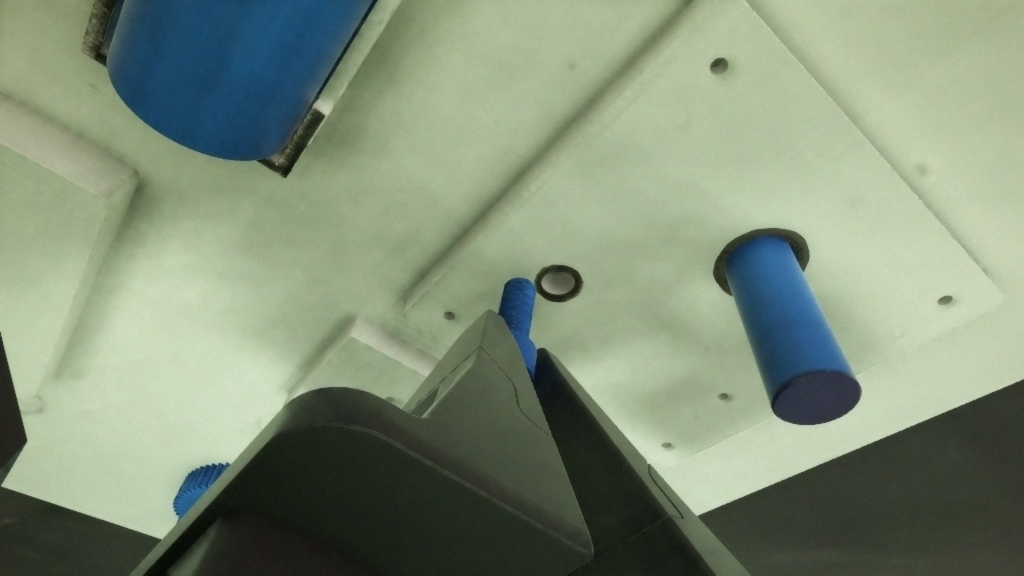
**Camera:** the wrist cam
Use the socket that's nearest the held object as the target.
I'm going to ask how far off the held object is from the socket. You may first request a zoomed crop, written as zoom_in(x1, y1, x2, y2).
zoom_in(410, 190, 590, 370)
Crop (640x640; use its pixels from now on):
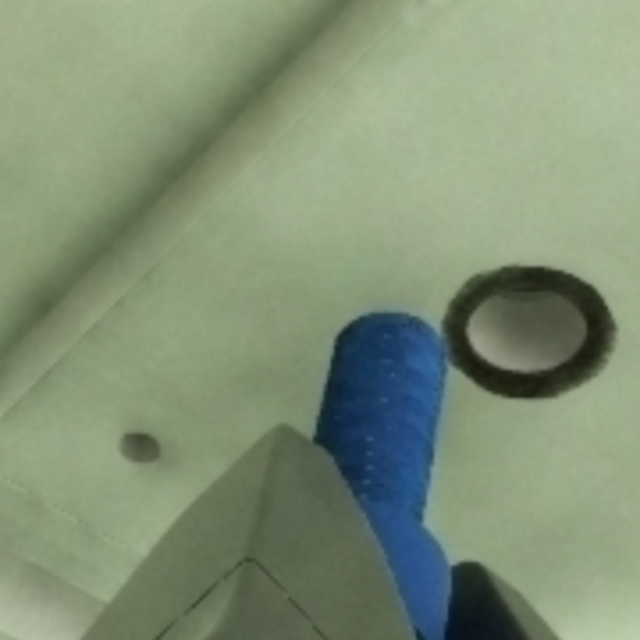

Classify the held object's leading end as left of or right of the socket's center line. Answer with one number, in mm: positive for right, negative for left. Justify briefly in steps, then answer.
Leading end at [390, 355], socket at [526, 334]
Gap along the axis ≈ 7.8 mm
Pushed straight in, it lands at [396, 283]
Its miss has a component of 132.5 px left
Scale that way ≈ 13.91 px/mm
Offset = 132.5 / 13.91 = 9.5 mm
So: -9.5

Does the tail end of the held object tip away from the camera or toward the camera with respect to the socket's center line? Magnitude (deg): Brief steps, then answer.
Leading end at [390, 355]
10 mm back along its center line: [372, 454]
If it were straight, that would be at [383, 458]
The difference has a component of 2.6 px toward the camera
At about 11.01 px/mm, that's 2.6 / 11.01 = 0.2 mm
Its tail end leans asin(0.2 / 10) = 1° that way, so its leading end points away from the camera
So: toward, 1 deg

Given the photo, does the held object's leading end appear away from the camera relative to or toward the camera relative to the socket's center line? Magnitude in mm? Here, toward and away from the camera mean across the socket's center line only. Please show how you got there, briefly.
Leading end at [390, 355], socket at [526, 334]
Gap along the axis ≈ 7.8 mm
Pushed straight in, it lands at [396, 283]
Its miss has a component of 46.5 px toward the camera
Scale that way ≈ 10.58 px/mm
Offset = 46.5 / 10.58 = 4.4 mm
So: toward, 4.4 mm

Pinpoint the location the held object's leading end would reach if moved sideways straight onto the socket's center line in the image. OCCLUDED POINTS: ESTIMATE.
[527, 407]
